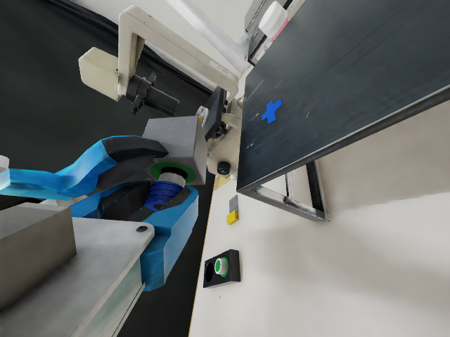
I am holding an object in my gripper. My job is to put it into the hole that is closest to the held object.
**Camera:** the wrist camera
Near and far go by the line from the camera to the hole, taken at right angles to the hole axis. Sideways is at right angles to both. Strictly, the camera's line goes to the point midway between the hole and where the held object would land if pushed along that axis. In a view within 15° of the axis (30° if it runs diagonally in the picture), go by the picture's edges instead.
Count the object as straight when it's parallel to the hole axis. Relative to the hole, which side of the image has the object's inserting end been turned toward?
Right
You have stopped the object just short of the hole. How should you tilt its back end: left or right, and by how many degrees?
Right, 6°
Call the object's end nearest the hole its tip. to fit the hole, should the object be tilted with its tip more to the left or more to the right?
left
